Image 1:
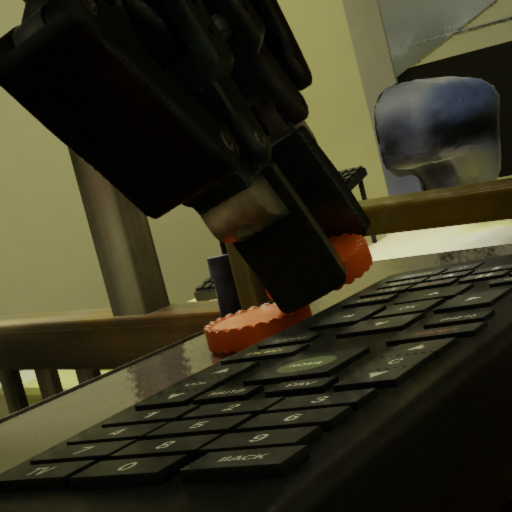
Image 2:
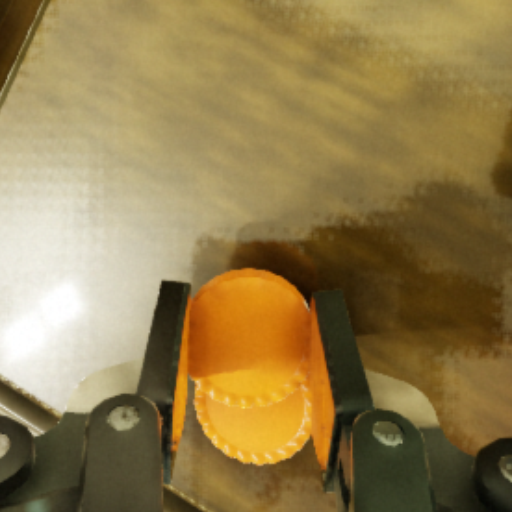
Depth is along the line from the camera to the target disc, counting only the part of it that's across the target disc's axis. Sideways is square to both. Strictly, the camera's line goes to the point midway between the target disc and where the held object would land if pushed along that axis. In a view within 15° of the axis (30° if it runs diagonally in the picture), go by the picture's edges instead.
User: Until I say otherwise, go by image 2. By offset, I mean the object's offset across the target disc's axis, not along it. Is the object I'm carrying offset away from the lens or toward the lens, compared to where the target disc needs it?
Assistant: It's offset toward the lens.

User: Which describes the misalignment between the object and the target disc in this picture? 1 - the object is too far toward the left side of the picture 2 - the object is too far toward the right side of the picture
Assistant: 1

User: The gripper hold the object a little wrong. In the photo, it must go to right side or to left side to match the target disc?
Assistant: Right side

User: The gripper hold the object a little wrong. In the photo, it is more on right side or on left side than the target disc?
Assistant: Left side

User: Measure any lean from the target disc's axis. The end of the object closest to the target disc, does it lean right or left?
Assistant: It leans left.

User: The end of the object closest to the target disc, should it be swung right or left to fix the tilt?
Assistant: It should be swung right.
